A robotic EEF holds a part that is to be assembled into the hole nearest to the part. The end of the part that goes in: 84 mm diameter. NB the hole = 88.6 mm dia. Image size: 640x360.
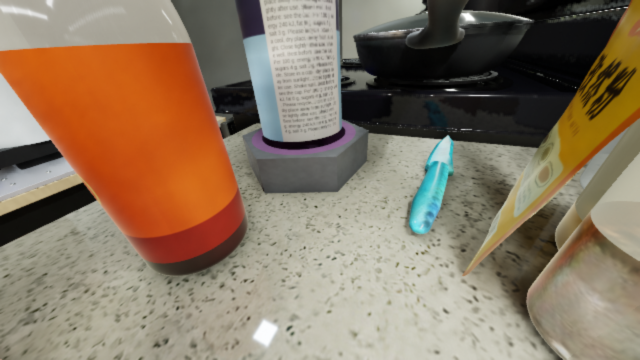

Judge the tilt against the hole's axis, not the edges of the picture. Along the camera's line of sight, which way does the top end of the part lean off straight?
Away from the camera
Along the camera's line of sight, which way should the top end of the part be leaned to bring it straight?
Toward the camera
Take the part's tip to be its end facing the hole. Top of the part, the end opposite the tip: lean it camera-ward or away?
Camera-ward
